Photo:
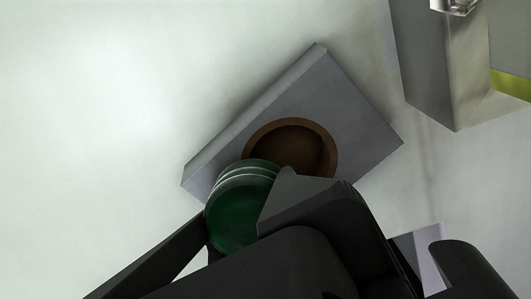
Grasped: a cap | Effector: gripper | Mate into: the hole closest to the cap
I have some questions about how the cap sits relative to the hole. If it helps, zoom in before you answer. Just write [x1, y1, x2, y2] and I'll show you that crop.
[120, 39, 380, 299]
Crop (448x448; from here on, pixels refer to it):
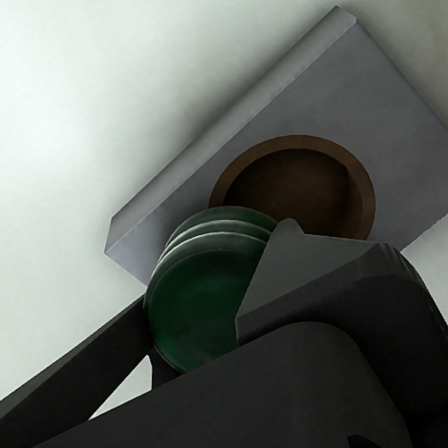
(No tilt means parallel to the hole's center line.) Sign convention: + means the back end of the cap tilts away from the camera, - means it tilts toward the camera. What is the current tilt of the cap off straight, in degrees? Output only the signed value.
-6.9
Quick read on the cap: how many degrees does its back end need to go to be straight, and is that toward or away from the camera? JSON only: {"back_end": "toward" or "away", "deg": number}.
{"back_end": "away", "deg": 6.9}
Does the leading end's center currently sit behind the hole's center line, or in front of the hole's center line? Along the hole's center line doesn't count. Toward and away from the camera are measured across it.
Behind
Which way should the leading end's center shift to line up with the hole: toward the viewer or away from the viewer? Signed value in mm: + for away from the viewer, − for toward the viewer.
-6.8
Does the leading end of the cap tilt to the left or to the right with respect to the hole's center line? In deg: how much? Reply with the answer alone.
Right, 7.3°
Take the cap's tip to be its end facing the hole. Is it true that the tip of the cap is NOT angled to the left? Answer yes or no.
yes
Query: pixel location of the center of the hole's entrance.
[292, 215]
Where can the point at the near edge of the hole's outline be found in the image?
[278, 150]
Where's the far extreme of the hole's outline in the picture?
[305, 274]
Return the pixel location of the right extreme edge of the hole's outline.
[361, 198]
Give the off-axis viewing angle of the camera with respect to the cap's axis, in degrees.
27.4°
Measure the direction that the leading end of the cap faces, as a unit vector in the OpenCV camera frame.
[0.05, -0.34, 0.94]
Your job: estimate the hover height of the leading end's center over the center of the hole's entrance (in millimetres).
7.0 mm
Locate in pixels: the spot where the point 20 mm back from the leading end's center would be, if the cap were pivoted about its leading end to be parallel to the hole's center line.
[239, 320]
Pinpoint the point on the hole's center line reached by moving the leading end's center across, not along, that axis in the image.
[297, 228]
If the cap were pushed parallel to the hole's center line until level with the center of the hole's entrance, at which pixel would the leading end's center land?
[230, 255]
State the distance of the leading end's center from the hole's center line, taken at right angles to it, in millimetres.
19.0 mm
